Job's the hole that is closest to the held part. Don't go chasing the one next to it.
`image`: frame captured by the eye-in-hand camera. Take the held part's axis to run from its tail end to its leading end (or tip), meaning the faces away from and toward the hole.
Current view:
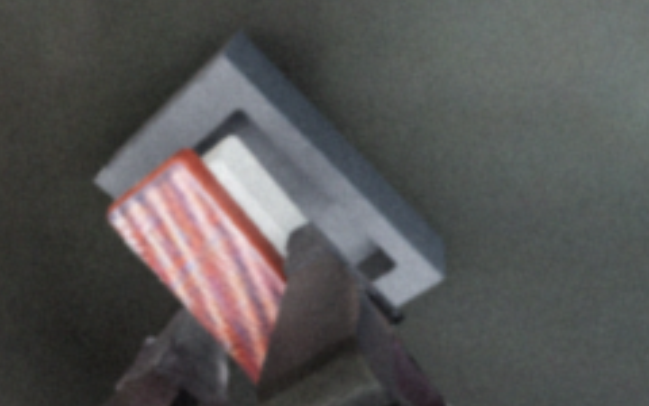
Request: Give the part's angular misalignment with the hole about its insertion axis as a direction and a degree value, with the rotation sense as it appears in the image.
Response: clockwise 4 deg

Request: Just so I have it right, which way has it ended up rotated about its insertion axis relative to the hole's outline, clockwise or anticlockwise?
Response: Clockwise

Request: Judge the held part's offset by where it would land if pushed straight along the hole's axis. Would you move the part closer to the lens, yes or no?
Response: No

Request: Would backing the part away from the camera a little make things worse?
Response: No

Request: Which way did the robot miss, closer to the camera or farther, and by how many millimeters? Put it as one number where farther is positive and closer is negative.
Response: -8 mm

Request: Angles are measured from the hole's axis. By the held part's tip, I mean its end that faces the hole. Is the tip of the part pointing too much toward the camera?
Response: No
